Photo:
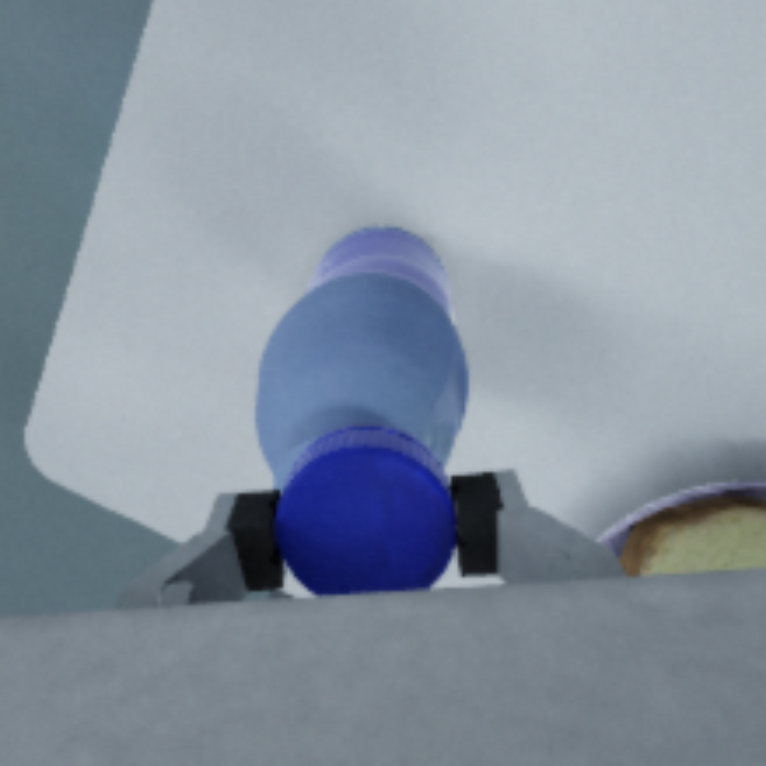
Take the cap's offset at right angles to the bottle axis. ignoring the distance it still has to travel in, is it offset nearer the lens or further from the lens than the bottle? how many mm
nearer the lens, 2 mm
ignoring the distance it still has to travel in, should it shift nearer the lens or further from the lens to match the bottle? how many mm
further from the lens, 2 mm
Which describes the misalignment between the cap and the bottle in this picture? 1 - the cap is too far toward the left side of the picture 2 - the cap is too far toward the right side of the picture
2
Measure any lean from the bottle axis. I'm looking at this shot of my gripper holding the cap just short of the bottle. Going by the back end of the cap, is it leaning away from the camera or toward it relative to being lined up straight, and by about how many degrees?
Toward the camera, 11°
